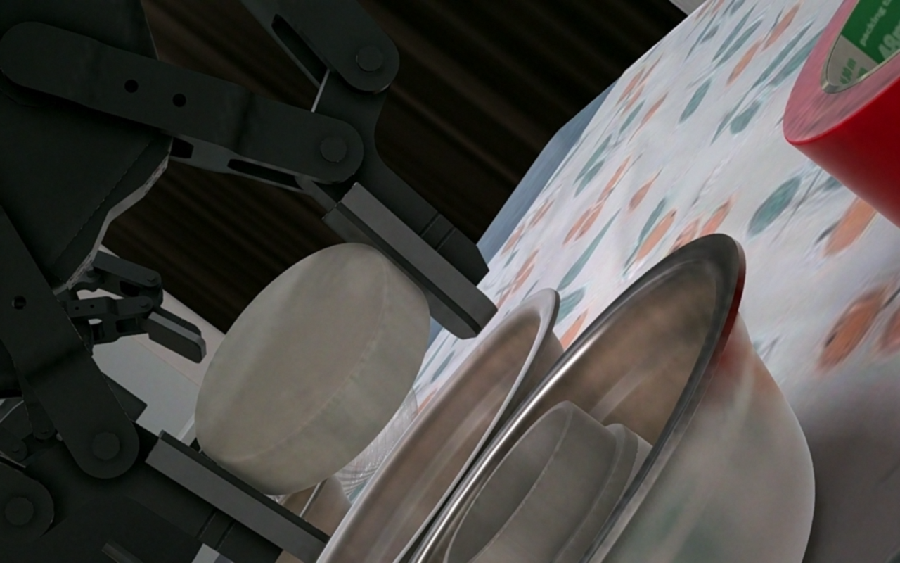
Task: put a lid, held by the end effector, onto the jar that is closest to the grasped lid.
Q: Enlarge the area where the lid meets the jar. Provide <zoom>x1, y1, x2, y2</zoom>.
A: <zoom>140, 103, 600, 563</zoom>
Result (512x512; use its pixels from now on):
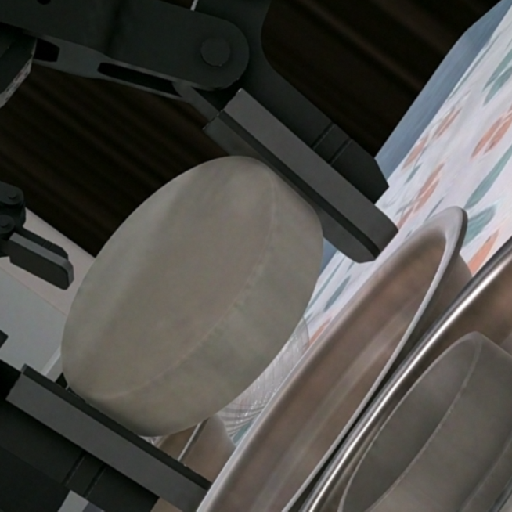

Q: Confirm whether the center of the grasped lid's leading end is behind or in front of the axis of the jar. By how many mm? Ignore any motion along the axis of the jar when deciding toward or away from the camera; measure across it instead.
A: in front, 1.2 mm

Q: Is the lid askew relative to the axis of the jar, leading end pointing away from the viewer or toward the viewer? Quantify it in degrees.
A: away, 26 deg

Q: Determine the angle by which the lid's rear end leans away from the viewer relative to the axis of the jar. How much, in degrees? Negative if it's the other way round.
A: -26

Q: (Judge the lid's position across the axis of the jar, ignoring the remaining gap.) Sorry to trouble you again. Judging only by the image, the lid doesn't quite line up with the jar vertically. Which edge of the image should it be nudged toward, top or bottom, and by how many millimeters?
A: Top, 3.8 mm

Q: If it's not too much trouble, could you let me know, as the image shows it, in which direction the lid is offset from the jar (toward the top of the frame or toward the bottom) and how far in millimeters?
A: Toward the bottom of the frame, 3.8 mm
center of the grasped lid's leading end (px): [212, 311]
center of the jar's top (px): [407, 428]
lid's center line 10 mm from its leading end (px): [173, 280]
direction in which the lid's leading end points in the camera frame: [0.63, 0.58, 0.52]
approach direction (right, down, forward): [0.80, 0.60, 0.10]
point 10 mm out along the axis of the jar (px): [363, 395]
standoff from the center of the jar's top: 40.6 mm
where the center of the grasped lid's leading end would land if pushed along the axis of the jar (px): [396, 446]
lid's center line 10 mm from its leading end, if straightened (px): [166, 278]
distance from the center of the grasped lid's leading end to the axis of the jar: 4.0 mm
